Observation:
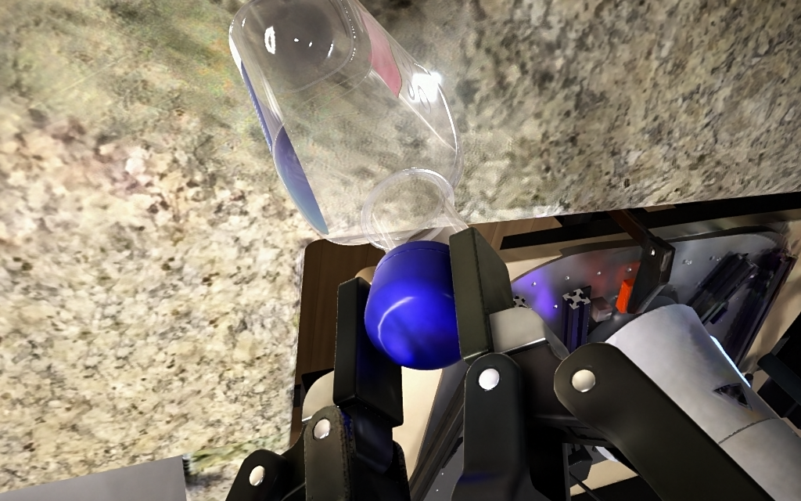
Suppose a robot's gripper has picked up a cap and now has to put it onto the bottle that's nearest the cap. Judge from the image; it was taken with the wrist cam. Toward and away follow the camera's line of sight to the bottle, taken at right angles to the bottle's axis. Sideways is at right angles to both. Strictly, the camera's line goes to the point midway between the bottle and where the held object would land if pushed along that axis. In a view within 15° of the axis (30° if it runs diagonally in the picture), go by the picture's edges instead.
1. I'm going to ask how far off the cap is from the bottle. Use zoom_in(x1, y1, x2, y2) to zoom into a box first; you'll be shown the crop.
zoom_in(320, 150, 570, 400)
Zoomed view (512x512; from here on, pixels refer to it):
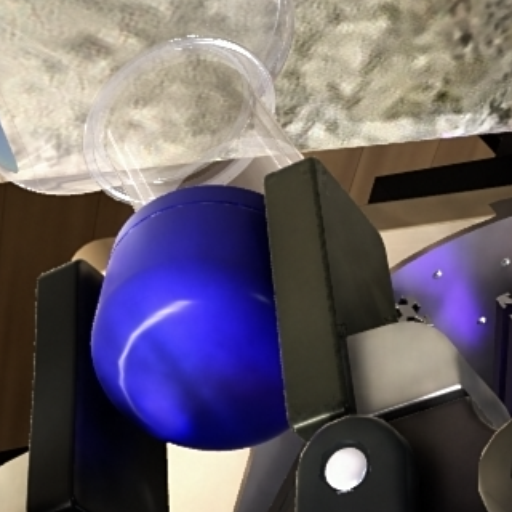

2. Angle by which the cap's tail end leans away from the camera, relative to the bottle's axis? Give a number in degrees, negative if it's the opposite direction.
-19
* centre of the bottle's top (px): (232, 208)
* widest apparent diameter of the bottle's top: 174 px
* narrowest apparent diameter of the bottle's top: 119 px
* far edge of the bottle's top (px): (260, 258)
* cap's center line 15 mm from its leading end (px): (208, 350)
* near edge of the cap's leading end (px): (182, 187)
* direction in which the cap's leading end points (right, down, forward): [0.14, -0.55, 0.82]
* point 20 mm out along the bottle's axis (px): (290, 302)
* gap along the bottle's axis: 12.8 mm
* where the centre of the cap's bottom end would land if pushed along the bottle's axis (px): (187, 219)
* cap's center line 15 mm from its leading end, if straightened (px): (265, 357)
